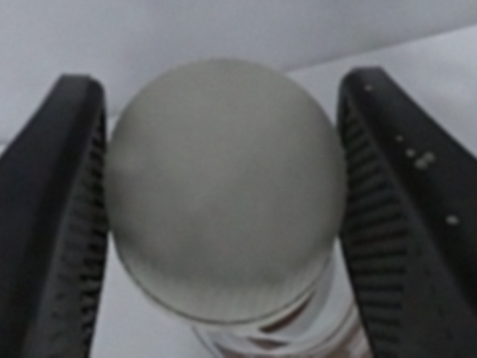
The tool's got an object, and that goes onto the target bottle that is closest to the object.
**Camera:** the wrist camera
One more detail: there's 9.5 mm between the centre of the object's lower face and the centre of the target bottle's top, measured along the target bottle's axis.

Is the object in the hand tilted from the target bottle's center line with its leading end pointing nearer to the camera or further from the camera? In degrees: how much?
15.2° further
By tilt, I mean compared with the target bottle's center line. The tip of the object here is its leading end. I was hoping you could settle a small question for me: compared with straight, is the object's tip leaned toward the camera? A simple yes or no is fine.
No
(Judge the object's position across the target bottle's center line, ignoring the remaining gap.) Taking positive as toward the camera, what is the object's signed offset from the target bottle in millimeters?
-2.5 mm
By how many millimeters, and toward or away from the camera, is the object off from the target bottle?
2.5 mm away from the camera.
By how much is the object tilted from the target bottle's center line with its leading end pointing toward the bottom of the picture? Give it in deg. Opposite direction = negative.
19.7
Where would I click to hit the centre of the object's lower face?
(222, 209)
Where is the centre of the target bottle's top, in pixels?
(250, 254)
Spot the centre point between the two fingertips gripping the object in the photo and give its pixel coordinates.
(221, 123)
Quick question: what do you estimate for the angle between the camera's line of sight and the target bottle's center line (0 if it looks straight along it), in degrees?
18.9
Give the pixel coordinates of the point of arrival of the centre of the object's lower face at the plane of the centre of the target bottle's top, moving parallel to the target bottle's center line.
(243, 218)
